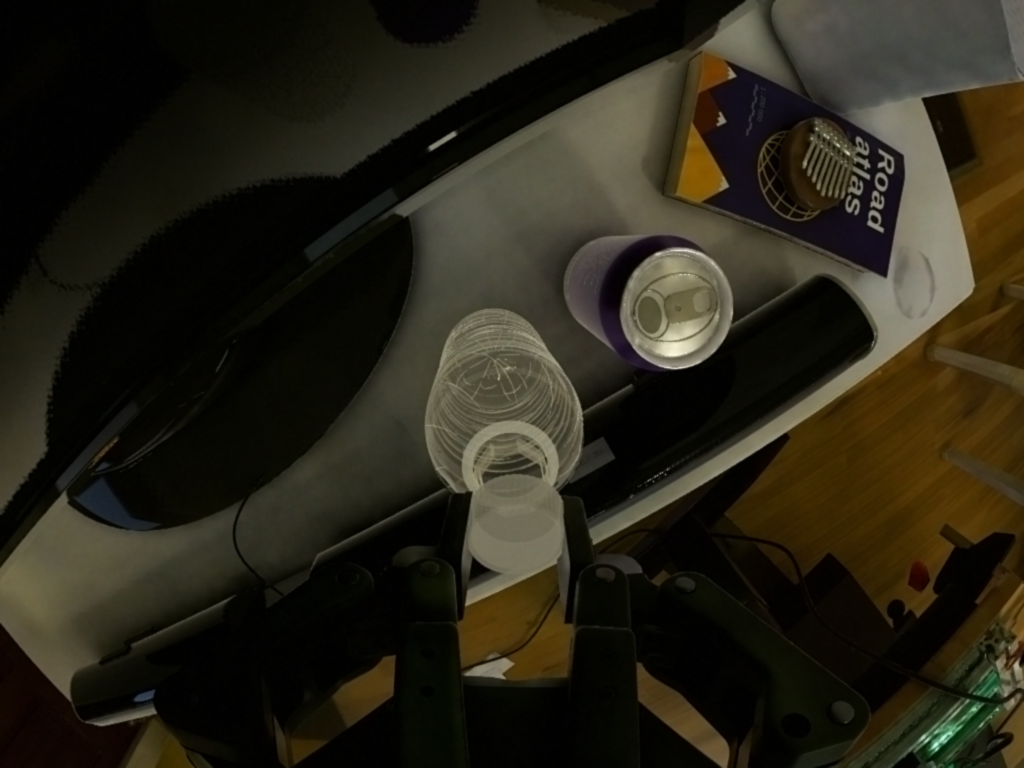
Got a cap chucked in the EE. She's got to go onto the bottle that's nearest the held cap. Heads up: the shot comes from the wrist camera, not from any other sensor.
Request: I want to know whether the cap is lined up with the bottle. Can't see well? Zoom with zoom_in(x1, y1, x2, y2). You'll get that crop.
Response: zoom_in(440, 410, 620, 590)
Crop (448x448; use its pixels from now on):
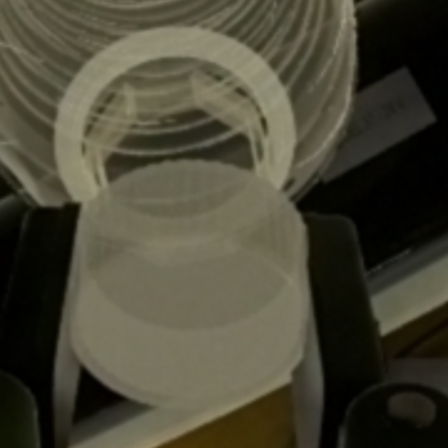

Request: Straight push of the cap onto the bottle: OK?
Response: Not yet. Swing the cap's rear end 6 degrees right and 9 degrees to the near side, pivoting on its leading end. Shift the cap 7 mm to the near side. Then slide it straight on.

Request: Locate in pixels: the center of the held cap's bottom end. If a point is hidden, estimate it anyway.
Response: (190, 254)

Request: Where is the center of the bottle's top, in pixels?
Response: (181, 185)

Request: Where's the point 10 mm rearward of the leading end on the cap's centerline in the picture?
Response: (190, 309)

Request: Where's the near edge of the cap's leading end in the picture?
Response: (173, 158)

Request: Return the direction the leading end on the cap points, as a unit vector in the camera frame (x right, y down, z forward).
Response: [0.01, -0.43, 0.90]

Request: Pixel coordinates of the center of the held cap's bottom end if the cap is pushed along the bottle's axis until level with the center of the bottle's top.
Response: (187, 234)

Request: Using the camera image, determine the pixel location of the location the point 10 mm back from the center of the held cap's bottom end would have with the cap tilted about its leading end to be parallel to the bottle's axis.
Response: (197, 297)

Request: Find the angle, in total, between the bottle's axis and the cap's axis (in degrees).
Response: 11
